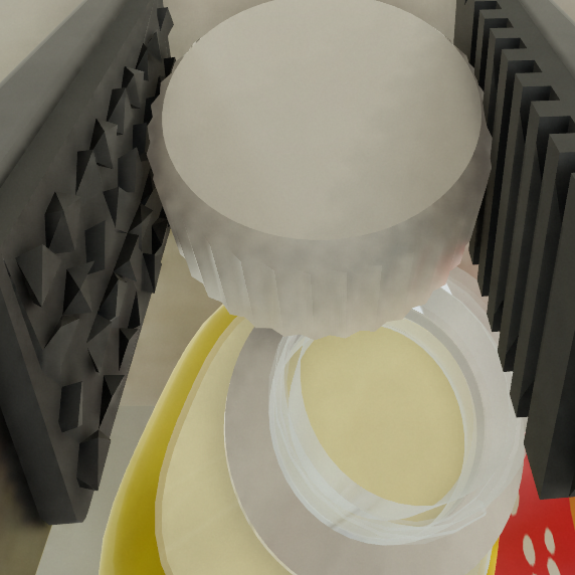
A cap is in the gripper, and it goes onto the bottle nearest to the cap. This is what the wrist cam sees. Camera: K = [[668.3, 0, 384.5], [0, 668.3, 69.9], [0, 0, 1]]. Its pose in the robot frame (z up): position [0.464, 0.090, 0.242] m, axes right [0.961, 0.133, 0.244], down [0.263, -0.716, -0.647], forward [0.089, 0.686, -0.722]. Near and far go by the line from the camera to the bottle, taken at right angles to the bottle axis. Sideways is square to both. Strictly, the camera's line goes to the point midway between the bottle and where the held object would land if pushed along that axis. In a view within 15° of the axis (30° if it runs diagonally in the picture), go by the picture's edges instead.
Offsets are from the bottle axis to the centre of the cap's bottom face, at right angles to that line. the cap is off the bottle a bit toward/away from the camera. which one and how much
away, 9 mm

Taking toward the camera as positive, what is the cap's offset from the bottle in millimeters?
-9 mm

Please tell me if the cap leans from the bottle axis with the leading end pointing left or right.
right

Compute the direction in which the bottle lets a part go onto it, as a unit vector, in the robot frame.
[0.00, 0.00, -1.00]

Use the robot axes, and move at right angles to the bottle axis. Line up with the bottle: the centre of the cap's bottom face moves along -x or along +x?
+x

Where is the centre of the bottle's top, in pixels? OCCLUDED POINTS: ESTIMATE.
[413, 371]

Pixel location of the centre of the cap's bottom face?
[326, 193]

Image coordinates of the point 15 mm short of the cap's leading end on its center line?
[324, 99]

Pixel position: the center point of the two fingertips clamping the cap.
[323, 80]

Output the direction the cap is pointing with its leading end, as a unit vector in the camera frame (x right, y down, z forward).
[-0.05, 0.68, 0.73]

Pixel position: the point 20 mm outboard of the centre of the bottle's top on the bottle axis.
[486, 285]

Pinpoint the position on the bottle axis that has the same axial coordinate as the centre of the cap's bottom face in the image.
[431, 350]

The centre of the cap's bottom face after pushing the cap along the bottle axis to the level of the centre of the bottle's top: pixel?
[316, 221]
